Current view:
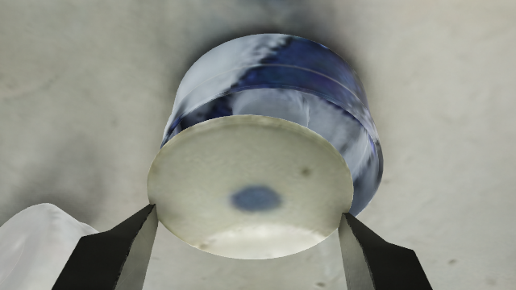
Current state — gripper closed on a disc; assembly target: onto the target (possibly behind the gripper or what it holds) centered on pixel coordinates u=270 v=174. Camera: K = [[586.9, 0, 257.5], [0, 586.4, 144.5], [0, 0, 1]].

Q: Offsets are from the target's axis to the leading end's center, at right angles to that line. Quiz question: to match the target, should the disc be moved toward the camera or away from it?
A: Toward it

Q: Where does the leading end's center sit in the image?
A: (250, 191)

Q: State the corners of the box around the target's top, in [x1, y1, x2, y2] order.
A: [158, 84, 383, 243]

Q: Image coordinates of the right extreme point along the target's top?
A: (383, 177)

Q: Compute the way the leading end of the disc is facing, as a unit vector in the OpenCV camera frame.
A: [0.02, -0.68, 0.73]

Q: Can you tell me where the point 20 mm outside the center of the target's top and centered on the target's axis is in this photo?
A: (269, 230)

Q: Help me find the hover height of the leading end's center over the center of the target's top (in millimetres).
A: 1.4 mm

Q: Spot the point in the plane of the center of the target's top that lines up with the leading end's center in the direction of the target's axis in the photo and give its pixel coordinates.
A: (250, 187)
